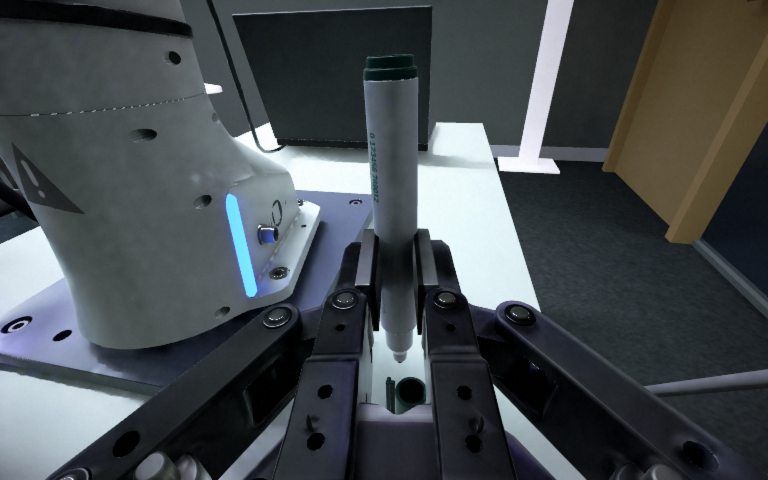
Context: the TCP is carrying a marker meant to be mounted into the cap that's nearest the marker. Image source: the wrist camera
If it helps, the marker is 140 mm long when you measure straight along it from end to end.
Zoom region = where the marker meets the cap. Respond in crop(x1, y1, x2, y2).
crop(320, 310, 440, 430)
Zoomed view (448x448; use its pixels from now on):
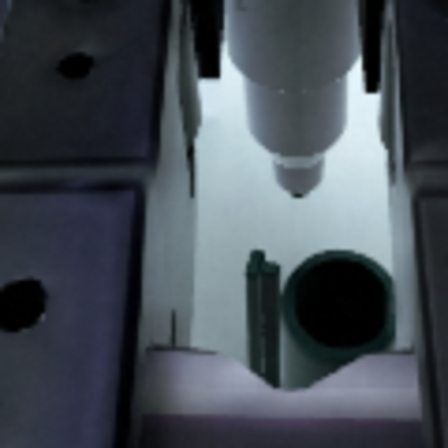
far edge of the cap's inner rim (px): (340, 258)
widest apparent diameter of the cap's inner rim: 98 px
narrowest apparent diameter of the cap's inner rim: 89 px
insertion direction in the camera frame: [0.03, 0.85, 0.53]
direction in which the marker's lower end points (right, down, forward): [0.05, 0.85, 0.52]
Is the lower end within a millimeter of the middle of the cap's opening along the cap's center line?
no
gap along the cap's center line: 0.016 m
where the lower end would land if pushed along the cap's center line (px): (299, 263)
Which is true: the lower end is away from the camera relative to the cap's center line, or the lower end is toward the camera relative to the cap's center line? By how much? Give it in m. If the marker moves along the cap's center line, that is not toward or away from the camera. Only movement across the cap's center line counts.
away, 0.006 m
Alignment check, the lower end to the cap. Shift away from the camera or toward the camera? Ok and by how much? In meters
toward, 0.006 m
